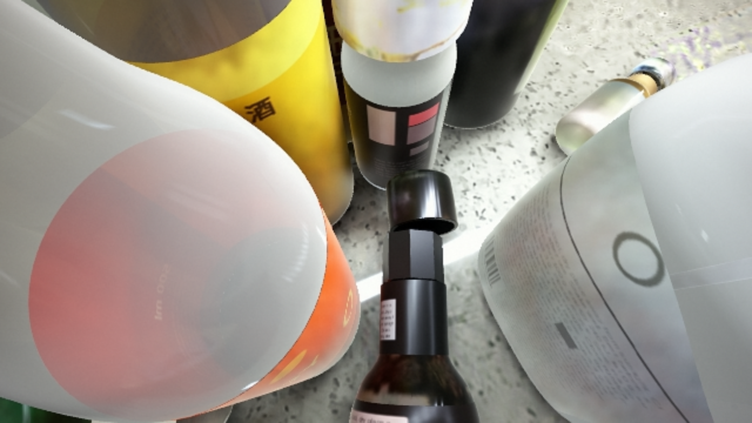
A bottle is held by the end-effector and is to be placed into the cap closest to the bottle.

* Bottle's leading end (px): [412, 238]
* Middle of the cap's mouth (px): [423, 229]
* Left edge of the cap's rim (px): [393, 232]
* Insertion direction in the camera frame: [-0.07, -0.94, 0.33]
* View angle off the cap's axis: 74 deg
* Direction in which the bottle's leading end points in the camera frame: [0.02, -0.93, 0.35]
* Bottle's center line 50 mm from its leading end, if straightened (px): [423, 349]
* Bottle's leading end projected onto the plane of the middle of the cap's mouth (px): [411, 229]
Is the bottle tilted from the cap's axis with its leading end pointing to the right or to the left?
Right
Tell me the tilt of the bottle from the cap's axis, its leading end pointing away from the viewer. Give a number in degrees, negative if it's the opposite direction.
2
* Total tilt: 5 deg
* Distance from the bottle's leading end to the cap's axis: 6.3 mm
